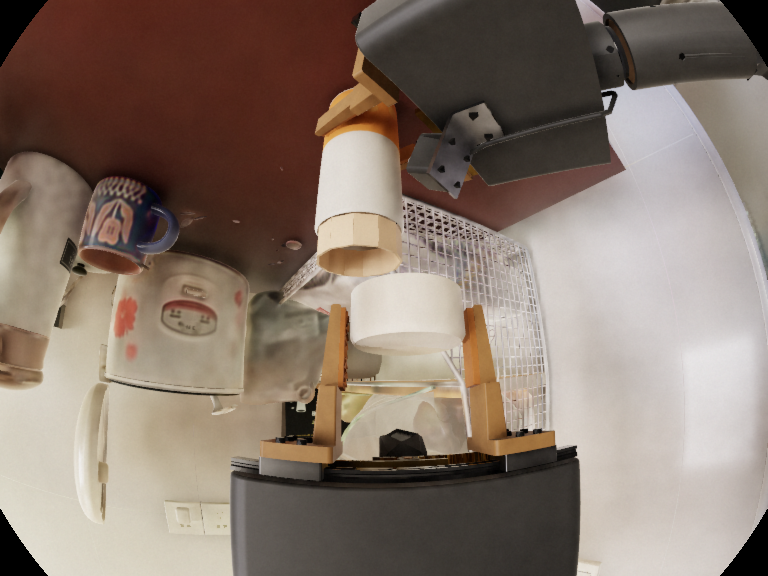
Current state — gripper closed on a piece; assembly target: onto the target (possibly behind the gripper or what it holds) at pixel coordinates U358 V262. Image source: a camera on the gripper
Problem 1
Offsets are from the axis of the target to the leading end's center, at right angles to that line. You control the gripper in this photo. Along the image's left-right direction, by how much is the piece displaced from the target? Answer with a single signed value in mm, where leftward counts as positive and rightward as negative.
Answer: -23.7 mm
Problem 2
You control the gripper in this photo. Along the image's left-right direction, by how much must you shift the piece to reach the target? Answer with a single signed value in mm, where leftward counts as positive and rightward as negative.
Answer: +23.7 mm
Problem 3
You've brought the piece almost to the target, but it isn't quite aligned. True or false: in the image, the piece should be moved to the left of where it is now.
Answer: True
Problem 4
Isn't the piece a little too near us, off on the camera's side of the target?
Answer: Yes
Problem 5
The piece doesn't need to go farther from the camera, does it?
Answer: Yes, it does.
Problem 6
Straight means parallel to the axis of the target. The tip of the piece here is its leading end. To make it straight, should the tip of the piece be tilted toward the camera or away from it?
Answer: The tip should be tilted 6° toward the camera.
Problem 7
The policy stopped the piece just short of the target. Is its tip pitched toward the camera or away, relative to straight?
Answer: Its tip is pitched away from the camera.
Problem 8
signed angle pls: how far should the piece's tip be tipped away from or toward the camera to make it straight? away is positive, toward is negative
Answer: -6°
